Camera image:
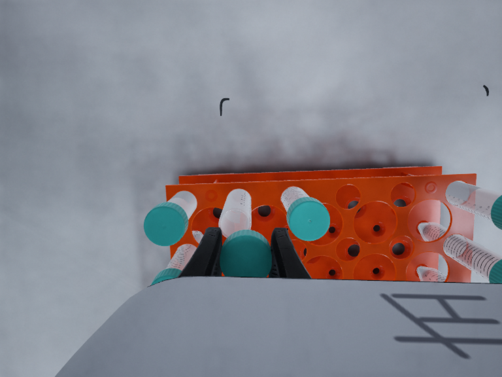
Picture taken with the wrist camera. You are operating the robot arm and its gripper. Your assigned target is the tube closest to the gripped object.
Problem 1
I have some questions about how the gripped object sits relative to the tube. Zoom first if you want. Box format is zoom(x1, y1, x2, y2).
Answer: zoom(180, 190, 310, 320)
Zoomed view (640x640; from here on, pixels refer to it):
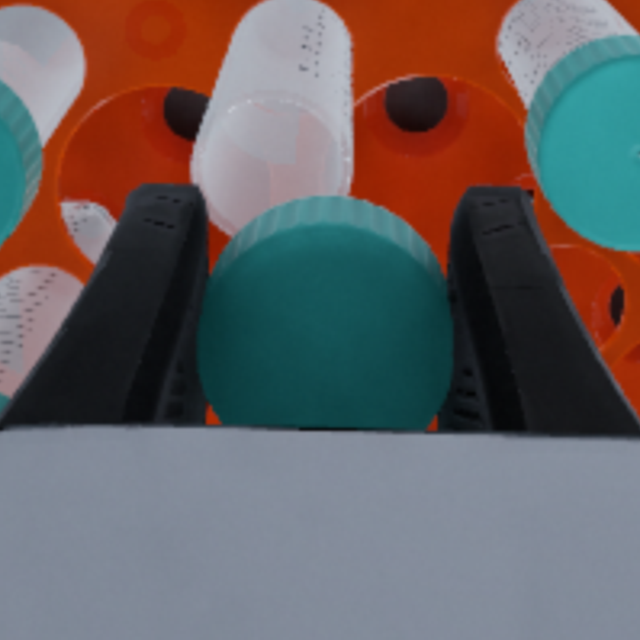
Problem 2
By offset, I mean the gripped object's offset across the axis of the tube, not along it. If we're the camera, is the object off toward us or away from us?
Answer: away from us
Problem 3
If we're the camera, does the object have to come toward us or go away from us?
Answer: toward us
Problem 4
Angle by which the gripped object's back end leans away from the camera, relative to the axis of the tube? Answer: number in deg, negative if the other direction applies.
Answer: -3.4
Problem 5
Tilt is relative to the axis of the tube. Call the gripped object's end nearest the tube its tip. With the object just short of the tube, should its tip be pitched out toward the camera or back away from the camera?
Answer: Out toward the camera
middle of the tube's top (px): x=271, y=169
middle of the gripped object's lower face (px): x=327, y=317
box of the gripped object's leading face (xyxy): [201, 193, 452, 439]
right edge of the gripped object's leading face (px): x=452, y=329
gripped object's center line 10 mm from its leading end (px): x=325, y=350
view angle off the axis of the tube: 14.5°
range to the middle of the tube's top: 19.3 cm
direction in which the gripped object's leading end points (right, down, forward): [0.00, -0.10, 1.00]
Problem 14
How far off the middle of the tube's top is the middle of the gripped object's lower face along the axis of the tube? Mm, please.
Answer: Can't tell exactly when looking along the axis: probably 16 to 36 mm. A look from the side would help.
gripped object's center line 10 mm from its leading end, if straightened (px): x=325, y=358
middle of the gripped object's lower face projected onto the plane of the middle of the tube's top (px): x=331, y=211
